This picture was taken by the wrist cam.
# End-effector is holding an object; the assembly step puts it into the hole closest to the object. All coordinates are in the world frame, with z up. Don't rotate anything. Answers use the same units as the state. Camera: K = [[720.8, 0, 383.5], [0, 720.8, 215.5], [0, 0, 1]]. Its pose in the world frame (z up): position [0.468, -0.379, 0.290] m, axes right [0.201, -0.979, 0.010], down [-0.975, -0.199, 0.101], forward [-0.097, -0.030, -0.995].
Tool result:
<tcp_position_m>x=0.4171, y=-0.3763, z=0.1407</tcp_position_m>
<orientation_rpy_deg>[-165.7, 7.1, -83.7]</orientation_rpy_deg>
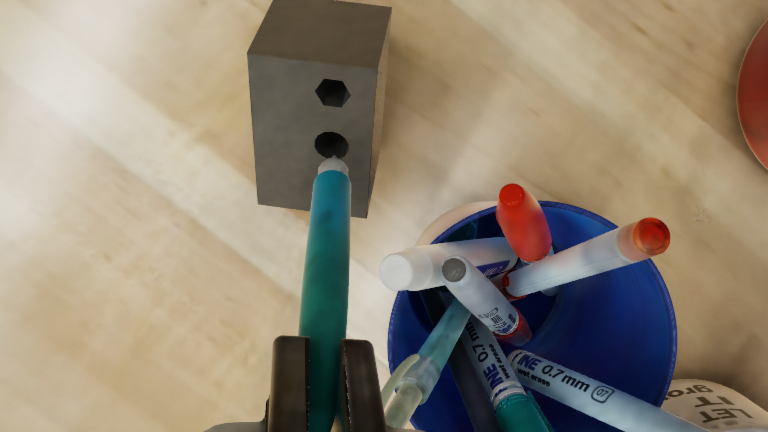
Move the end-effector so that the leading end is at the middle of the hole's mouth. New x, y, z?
x=0.4200, y=-0.3746, z=0.1364
